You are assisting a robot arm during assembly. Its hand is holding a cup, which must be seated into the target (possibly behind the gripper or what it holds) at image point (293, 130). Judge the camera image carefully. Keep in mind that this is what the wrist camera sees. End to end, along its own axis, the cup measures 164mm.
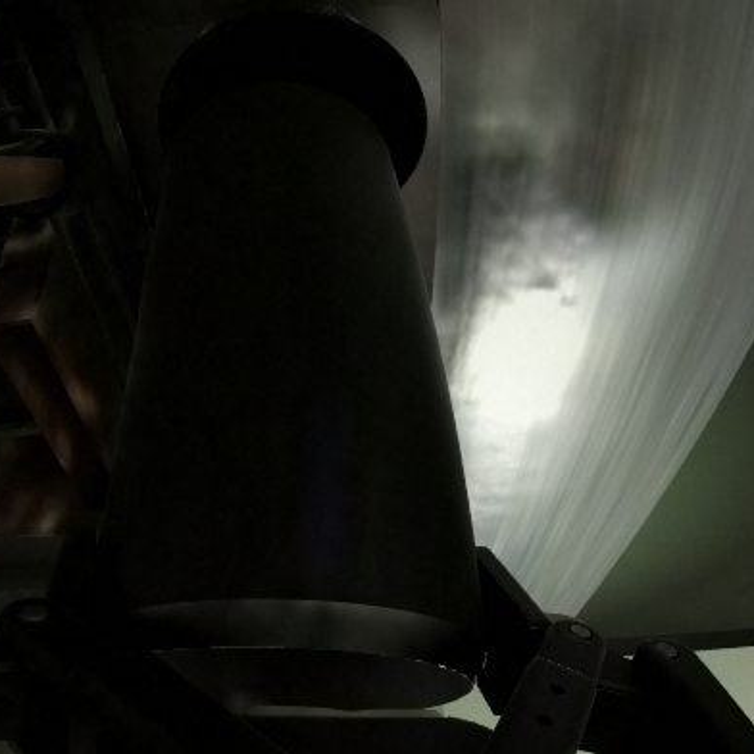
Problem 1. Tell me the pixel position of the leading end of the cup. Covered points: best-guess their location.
(279, 173)
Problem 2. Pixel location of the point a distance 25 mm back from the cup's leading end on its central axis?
(282, 224)
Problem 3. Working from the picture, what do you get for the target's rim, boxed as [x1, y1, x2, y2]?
[163, 16, 419, 228]
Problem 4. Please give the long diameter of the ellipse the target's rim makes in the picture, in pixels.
256
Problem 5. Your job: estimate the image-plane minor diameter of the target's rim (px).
211
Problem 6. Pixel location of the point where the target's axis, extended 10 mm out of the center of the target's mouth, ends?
(295, 146)
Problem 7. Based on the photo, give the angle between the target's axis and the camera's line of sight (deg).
30
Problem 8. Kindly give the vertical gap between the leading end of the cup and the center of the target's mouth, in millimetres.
9.5
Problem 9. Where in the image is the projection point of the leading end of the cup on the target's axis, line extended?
(295, 145)
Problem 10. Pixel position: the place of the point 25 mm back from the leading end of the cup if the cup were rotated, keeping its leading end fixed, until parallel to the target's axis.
(283, 218)
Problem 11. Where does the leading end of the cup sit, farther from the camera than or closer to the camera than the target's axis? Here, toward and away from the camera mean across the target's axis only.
Farther
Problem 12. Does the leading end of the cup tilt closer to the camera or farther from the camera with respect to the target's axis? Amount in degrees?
5° closer
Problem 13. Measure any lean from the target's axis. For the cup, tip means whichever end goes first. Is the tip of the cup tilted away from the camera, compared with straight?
No
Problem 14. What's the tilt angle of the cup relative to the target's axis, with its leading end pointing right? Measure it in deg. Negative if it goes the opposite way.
1
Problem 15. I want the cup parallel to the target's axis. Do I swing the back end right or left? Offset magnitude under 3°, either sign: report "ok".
ok
